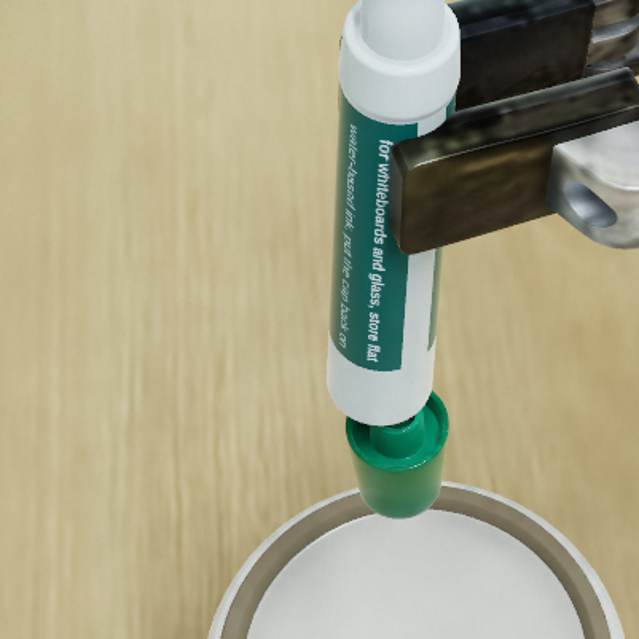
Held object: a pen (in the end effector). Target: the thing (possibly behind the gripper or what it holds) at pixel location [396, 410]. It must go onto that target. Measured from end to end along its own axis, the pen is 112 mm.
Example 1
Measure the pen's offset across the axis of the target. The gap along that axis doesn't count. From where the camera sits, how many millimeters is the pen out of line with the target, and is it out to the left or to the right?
2.8 mm, to the left
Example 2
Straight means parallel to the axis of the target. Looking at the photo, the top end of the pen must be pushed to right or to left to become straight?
left
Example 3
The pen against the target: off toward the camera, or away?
toward the camera
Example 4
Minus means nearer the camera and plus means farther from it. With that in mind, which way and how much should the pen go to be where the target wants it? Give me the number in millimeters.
+1.6 mm
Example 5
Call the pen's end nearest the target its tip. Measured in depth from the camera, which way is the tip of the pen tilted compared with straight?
Toward the camera
